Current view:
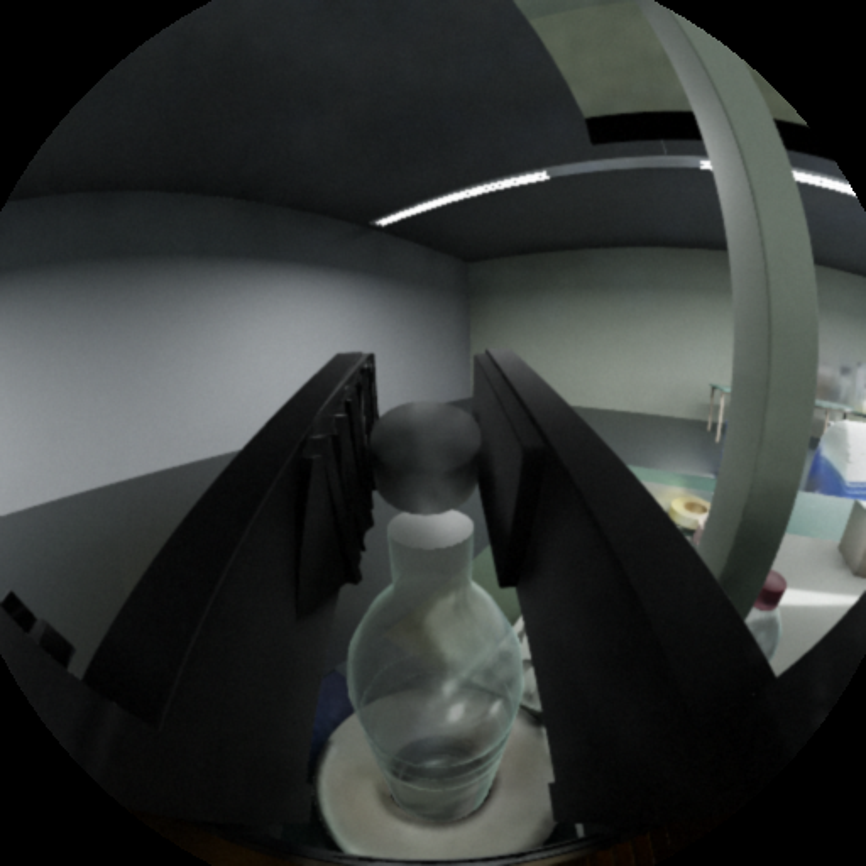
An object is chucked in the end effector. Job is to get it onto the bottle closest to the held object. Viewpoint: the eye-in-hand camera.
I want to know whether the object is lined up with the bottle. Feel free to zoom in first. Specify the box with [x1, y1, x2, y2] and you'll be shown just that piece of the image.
[330, 390, 530, 590]
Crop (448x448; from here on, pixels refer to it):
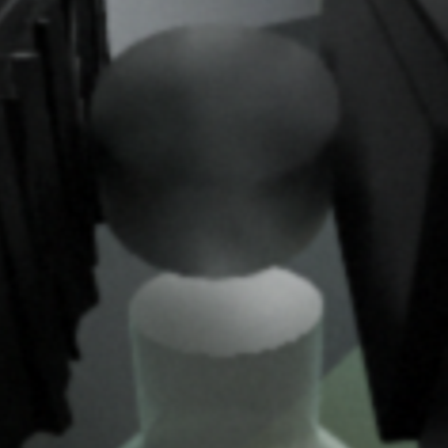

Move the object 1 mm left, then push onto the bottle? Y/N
No. That move goes the wrong way. Swing the object's top 27° away from the camera, pivoting on its lower end. Shift the object 1 mm right. Then push it straight on.
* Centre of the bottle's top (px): [225, 303]
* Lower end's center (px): [216, 191]
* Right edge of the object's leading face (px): [331, 188]
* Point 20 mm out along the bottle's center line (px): [220, 135]
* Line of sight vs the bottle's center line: 61°
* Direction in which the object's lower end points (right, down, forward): [0.00, 0.77, 0.64]
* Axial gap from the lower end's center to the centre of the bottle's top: 14 mm
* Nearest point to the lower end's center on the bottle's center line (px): [222, 192]
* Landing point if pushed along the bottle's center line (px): [219, 302]
